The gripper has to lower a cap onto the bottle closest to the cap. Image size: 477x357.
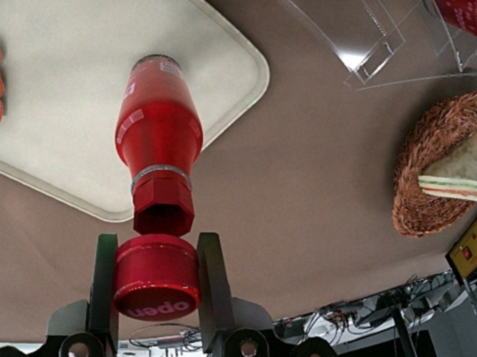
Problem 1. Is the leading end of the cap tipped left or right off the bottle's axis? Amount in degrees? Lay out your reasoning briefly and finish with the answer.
Leading end at (156, 261)
10 mm back along its center line: (156, 286)
If it were straight, that would be at (156, 286)
The difference has a component of 0.3 px left
At about 3.07 px/mm, that's 0.3 / 3.07 = 0.1 mm
Its back end leans asin(0.1 / 10) = 1° that way, so its leading end points right
=> right, 1°
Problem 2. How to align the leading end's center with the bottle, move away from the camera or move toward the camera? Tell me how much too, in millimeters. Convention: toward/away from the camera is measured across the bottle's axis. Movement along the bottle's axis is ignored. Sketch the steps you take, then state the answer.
Leading end at (156, 261), bottle at (163, 222)
Gap along the axis ≈ 16.3 mm
Pushed straight on, it lands at (155, 226)
Its miss has a component of 3.6 px away from the camera
Scale that way ≈ 1.76 px/mm
Offset = 3.6 / 1.76 = 2.0 mm
=> toward, 2.0 mm
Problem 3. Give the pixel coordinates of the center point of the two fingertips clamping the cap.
(155, 248)
